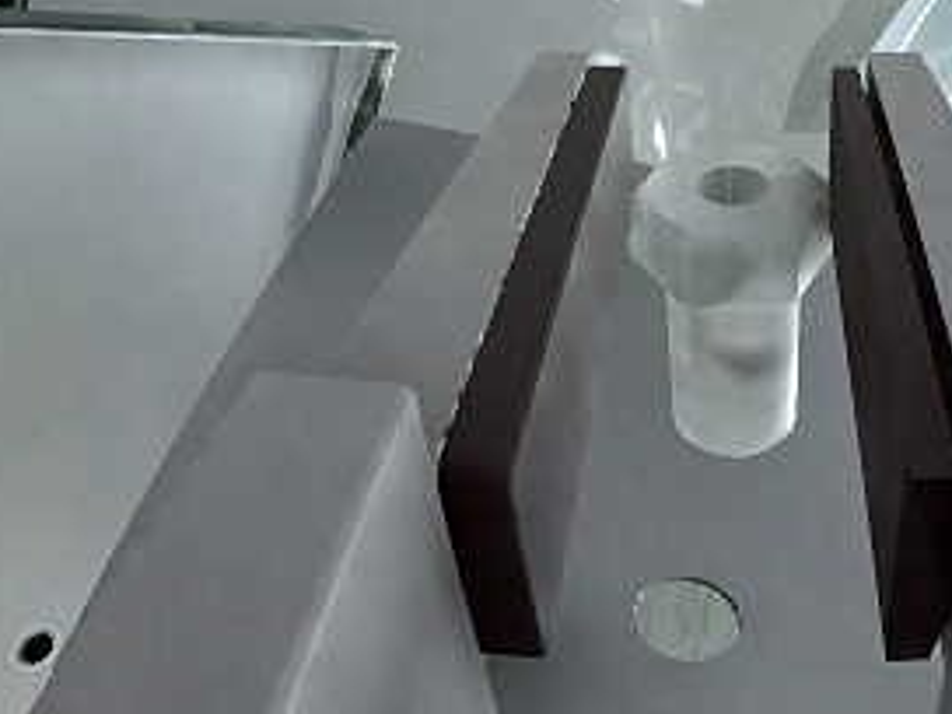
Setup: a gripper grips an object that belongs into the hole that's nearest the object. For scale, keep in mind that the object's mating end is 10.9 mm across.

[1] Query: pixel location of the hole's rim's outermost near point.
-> (676, 660)

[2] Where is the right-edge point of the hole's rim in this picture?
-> (739, 630)

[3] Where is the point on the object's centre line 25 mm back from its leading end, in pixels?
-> (732, 185)

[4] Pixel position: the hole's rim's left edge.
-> (634, 604)

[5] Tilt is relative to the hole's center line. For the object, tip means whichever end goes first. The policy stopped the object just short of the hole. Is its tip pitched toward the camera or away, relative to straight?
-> Its tip is pitched away from the camera.

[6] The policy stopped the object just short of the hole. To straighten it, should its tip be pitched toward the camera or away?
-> Its tip should be pitched toward the camera.

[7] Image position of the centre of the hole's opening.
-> (687, 618)

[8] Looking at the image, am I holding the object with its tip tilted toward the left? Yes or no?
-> No

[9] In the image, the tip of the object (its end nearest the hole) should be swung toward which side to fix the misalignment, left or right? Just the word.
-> left

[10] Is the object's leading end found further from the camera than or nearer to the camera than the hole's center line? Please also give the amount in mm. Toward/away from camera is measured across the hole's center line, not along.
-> further, 3 mm

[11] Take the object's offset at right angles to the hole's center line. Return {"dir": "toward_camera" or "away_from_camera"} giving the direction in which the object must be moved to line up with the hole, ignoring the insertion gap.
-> {"dir": "toward_camera"}

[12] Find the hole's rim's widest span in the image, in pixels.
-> 108 px

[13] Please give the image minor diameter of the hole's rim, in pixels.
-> 84 px

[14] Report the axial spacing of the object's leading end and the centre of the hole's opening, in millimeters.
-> 28 mm

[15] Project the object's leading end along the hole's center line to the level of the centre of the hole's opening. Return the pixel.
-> (690, 592)

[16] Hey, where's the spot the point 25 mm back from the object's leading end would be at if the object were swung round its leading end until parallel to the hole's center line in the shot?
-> (790, 189)
